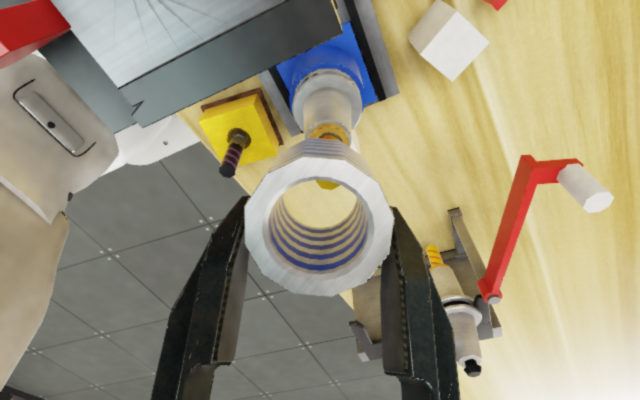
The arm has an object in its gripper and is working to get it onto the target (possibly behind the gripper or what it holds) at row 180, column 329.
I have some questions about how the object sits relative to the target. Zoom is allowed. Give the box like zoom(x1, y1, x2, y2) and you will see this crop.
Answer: zoom(220, 80, 450, 310)
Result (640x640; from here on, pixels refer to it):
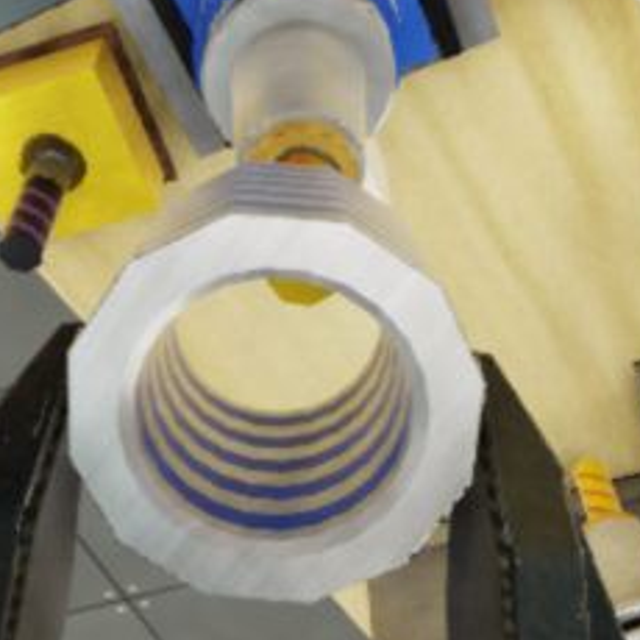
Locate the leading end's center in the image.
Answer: (278, 312)
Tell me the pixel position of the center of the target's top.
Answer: (304, 278)
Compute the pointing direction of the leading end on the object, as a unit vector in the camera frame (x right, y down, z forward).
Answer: [0.01, -0.30, 0.96]
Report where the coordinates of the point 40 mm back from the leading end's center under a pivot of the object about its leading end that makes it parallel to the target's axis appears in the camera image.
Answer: (276, 509)
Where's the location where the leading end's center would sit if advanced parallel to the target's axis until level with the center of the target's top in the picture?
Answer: (278, 277)
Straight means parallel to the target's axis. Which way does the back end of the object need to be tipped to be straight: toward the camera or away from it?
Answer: The back end needs to be tipped away from the camera.
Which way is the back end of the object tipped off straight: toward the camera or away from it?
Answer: The back end is tipped toward the camera.
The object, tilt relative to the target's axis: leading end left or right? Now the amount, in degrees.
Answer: 0°
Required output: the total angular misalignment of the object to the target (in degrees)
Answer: 21°
